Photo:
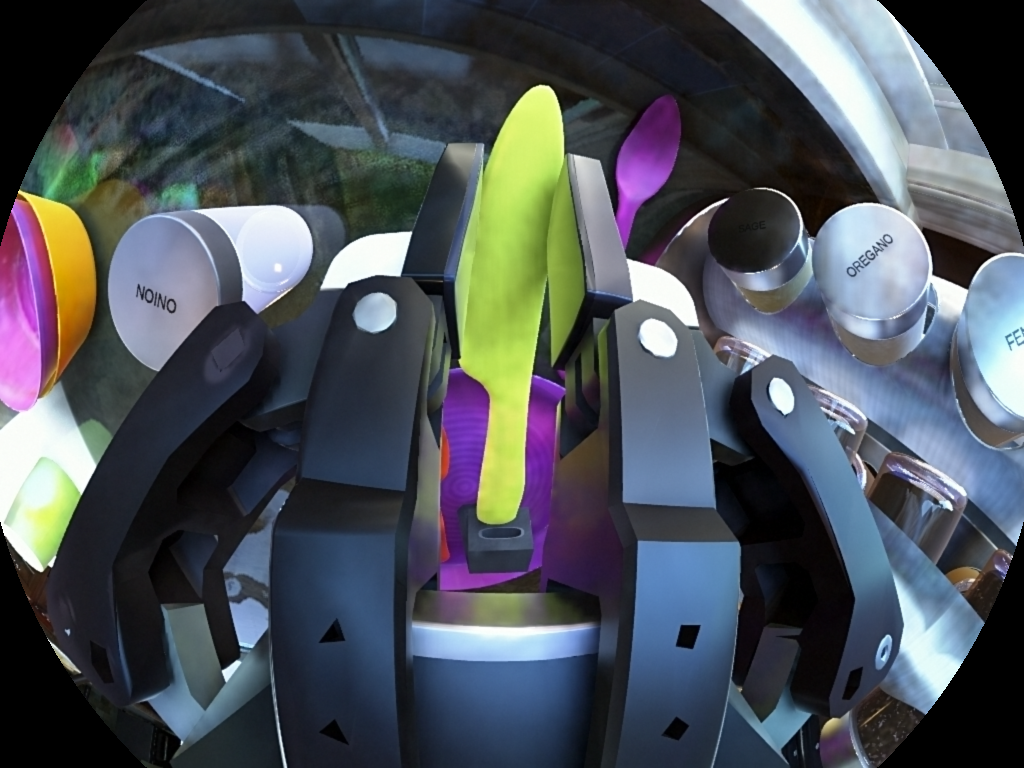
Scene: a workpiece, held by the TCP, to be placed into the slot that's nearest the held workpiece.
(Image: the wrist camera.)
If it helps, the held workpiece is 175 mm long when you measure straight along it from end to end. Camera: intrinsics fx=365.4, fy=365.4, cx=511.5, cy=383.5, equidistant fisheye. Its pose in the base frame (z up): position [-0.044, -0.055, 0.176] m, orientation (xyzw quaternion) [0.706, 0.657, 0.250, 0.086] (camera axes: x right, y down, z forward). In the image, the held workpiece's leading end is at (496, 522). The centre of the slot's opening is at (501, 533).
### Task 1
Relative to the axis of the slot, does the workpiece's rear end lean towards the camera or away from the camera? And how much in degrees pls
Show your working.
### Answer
If it were straight, the workpiece would be seen about 30° from end-on
It's seen about 25° from end-on
Its rear end leans 30 - 25 = 5° towards the camera, so its leading end points away from the camera
So: towards, 5 degrees
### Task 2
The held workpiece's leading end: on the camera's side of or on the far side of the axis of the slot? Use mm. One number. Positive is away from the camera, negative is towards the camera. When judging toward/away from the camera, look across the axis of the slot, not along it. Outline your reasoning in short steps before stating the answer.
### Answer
Leading end at (496, 522), slot at (501, 533)
Gap along the axis ≈ 10.2 mm
Pushed straight in, it lands at (495, 531)
Its miss has a component of 0.7 px away from the camera
Scale that way ≈ 1.64 px/mm
Offset = 0.7 / 1.64 = 0.4 mm
So: 0.4
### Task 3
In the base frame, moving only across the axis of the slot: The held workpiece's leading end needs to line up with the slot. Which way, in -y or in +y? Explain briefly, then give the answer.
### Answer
Move right ≈ 3.1 mm, along [0.10, 0.95, 0.29]
Move away from the camera ≈ -0.4 mm, along [-0.18, 0.30, -0.94]
y: 3.1 × 0.95 + -0.4 × 0.3 = 2.8 mm
So: +y
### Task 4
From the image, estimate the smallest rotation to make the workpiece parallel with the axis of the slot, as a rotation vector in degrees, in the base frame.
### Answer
[0, -5, -1]
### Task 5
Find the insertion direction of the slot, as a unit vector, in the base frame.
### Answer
[0.98, -0.04, -0.20]
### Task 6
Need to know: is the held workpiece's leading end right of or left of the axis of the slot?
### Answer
left
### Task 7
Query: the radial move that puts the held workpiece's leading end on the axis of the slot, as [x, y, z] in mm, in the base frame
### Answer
[0.4, 2.8, 1.3]
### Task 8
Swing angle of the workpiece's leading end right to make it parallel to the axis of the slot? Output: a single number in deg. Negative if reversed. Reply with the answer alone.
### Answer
1
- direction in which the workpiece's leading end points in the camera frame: [-0.08, 0.72, 0.69]
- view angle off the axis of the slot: 28 degrees
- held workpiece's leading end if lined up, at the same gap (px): (502, 523)
